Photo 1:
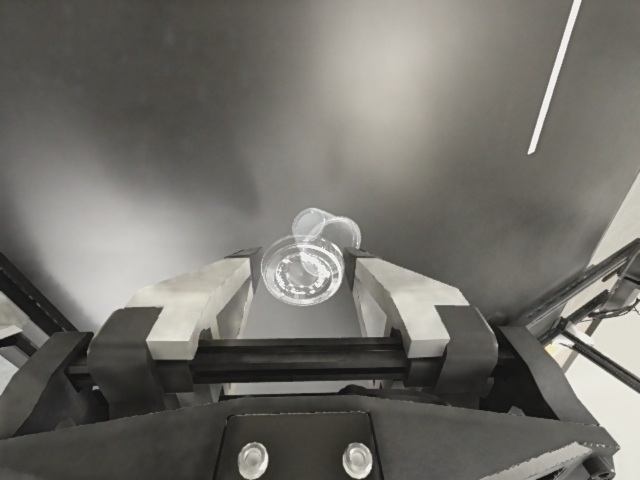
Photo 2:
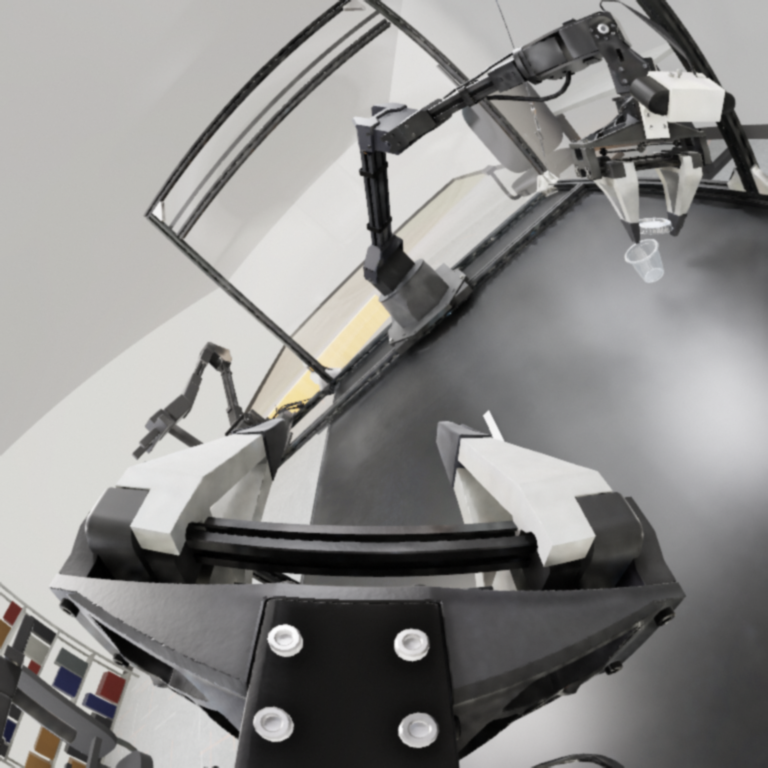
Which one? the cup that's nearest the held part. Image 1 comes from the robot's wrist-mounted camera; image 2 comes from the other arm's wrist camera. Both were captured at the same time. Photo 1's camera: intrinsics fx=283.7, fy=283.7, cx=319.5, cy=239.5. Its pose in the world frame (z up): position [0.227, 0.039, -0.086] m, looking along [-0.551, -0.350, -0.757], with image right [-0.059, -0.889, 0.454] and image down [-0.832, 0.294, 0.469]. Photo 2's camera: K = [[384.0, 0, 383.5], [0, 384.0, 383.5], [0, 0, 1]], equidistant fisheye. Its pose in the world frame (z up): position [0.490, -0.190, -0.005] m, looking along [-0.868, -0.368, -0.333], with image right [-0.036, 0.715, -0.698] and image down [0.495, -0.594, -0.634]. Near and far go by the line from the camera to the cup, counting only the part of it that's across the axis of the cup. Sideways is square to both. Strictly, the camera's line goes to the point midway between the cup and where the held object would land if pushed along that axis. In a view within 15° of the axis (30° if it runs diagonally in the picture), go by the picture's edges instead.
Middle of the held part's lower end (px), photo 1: (303, 269)
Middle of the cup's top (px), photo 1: (332, 248)
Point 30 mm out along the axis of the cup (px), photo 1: (359, 275)
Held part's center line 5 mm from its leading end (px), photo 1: (303, 274)
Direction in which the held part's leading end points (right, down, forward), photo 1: [-0.05, -0.53, 0.85]
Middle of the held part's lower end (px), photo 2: (652, 228)
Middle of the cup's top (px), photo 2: (640, 250)
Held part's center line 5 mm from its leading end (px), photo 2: (652, 224)
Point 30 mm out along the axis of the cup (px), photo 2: (628, 227)
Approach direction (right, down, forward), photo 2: [0.70, 0.63, 0.33]
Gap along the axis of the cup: 11.9 mm
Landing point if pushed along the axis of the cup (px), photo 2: (657, 237)
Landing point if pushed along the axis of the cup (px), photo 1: (295, 258)

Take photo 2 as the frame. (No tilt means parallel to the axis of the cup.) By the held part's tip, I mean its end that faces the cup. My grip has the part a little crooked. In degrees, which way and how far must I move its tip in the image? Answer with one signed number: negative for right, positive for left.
-23°

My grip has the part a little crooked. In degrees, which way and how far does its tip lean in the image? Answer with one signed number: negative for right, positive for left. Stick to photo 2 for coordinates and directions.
23°
